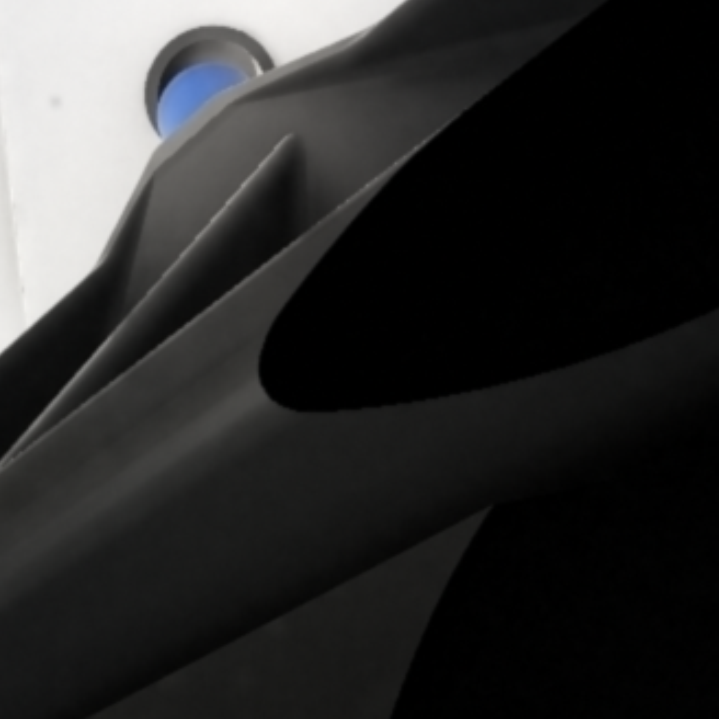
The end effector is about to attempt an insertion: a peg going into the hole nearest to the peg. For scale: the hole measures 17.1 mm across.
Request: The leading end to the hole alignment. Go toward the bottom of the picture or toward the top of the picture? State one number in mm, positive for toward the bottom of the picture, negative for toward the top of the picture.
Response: -1.7
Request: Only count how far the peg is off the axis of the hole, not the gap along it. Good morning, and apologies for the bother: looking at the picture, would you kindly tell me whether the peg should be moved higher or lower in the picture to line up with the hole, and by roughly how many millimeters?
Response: Higher, by 1.7 mm
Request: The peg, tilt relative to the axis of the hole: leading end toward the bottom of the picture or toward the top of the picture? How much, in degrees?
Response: up, 6 degrees
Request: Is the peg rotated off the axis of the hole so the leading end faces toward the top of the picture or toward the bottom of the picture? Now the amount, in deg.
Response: up, 6 degrees
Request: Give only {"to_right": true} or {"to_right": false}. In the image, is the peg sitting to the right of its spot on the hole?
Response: {"to_right": false}
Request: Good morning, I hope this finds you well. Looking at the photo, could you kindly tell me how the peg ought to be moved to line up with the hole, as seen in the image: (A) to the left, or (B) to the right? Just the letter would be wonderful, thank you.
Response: B
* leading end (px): (209, 113)
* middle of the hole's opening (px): (212, 94)
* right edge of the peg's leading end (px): (261, 111)
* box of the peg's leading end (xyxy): [156, 61, 261, 164]
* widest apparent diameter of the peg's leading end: 107 px
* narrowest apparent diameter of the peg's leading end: 100 px
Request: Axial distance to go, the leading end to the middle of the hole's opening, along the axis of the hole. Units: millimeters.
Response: Unclear when looking along the axis: probably 0 to 13 mm. A side view would help.
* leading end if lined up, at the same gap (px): (219, 102)
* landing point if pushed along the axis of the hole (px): (203, 105)
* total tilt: 6 degrees
